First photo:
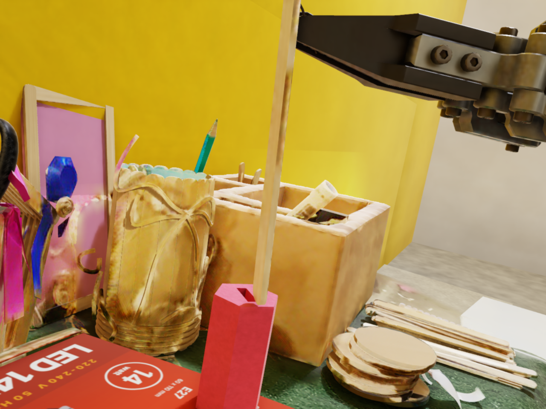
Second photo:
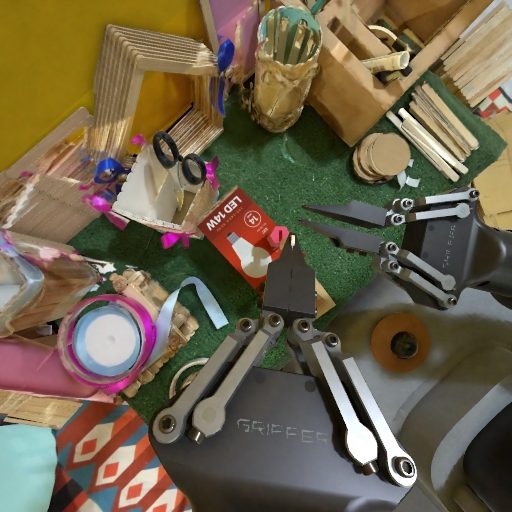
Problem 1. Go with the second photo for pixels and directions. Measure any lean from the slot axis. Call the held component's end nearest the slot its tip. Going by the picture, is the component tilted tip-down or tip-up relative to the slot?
tip-up
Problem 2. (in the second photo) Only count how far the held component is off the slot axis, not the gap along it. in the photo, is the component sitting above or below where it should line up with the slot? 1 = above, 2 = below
2
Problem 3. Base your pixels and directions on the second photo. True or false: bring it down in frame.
False
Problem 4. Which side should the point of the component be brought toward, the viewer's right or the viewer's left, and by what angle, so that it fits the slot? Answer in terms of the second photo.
The viewer's left, 5°
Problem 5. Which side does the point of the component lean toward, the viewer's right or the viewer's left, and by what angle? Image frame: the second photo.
The viewer's right, 5°
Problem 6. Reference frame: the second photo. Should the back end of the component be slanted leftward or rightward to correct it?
It should be slanted rightward.
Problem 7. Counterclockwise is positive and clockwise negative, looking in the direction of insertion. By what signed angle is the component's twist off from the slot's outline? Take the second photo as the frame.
-7°
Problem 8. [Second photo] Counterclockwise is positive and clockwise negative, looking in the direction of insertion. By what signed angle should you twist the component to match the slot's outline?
+7°
